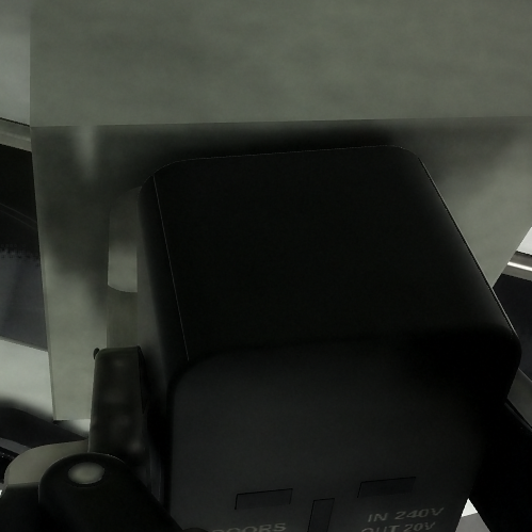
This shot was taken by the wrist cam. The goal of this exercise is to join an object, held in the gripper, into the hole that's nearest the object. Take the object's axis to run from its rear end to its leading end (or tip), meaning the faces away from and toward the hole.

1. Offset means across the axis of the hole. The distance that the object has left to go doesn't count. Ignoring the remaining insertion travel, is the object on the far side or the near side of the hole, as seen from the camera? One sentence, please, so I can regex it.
It is on the near side.

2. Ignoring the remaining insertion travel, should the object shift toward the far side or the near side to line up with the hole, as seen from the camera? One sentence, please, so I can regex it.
It should shift toward the far side.

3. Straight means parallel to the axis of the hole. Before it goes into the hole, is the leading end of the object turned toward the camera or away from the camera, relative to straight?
away

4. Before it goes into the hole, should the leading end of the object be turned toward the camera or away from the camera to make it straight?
toward

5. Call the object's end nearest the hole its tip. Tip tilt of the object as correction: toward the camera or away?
As correction, the tip should be tilted 14° toward the camera.

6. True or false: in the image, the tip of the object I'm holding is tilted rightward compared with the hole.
False

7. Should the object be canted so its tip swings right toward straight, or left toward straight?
Right

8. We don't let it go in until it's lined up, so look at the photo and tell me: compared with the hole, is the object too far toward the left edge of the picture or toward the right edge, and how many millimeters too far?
Toward the right edge, 6.8 mm
